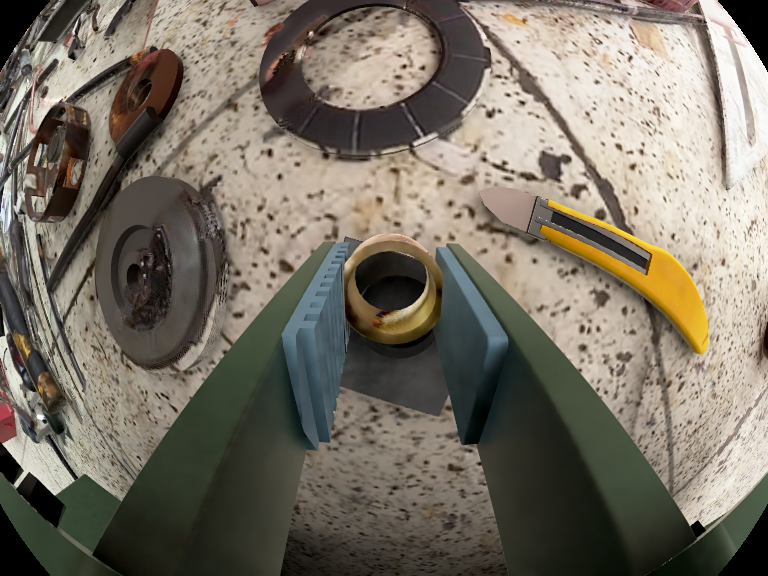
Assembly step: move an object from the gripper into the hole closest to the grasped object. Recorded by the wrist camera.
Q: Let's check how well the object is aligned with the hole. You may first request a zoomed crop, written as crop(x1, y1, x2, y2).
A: crop(220, 120, 530, 430)
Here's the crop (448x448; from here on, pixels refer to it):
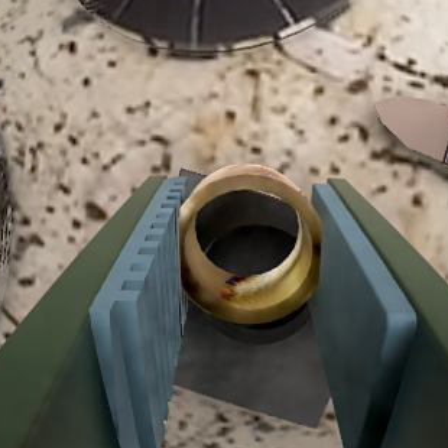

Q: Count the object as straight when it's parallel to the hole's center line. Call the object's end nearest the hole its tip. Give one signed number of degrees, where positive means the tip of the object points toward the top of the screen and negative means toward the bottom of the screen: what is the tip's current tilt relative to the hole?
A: 7.7

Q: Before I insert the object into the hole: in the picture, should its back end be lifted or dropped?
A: Lifted

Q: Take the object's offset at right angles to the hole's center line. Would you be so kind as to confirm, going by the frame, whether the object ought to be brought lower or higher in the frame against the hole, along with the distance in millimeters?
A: Lower, 14 mm

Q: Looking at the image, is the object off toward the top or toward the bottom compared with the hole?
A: It's off toward the top of the image.

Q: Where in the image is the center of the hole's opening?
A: (256, 286)

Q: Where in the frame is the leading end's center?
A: (246, 227)

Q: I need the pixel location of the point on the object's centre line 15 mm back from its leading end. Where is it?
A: (248, 248)

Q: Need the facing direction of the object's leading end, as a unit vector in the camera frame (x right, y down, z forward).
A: [0.01, -0.26, 0.97]

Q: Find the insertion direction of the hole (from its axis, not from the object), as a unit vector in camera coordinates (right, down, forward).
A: [0.09, -0.13, 0.99]

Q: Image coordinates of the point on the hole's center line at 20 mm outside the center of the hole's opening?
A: (250, 312)

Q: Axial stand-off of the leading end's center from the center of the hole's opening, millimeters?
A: Unclear from nearly end-on: probably 1 to 12 mm. A look from the side would settle it.

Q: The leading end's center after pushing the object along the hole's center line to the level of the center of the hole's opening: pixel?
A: (249, 225)
